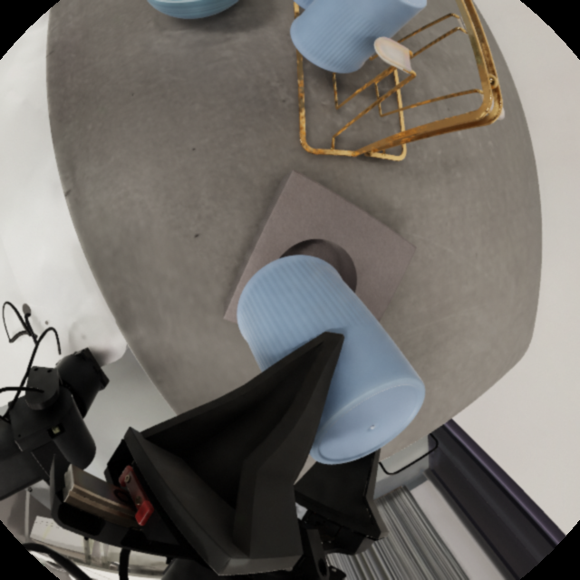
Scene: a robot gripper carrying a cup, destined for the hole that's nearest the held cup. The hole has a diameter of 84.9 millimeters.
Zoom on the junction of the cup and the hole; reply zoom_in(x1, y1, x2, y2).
zoom_in(120, 200, 390, 470)
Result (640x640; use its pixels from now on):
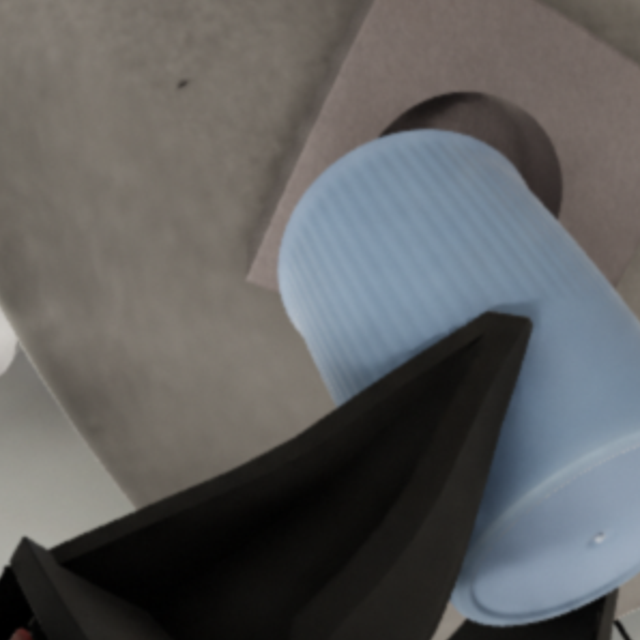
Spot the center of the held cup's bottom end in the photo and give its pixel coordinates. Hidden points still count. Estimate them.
(414, 260)
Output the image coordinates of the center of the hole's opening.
(464, 201)
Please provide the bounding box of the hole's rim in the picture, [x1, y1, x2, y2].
[355, 92, 562, 302]
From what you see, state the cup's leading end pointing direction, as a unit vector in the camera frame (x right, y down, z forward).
[-0.29, -0.40, 0.87]
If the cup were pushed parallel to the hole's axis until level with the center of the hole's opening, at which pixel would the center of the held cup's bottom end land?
(386, 218)
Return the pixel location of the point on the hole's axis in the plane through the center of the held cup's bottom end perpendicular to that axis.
(507, 238)
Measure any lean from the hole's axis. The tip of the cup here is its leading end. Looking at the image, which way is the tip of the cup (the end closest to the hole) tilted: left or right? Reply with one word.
left
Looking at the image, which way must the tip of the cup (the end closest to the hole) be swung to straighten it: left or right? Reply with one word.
right
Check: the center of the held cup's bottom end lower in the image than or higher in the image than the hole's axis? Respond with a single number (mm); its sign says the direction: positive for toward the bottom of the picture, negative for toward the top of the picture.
4
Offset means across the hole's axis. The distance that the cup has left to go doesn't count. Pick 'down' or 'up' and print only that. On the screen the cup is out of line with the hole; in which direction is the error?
down
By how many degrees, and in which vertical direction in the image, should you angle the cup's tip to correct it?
7° down
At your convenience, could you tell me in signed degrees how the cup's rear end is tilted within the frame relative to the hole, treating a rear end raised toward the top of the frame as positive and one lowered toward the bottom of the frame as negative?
-7°
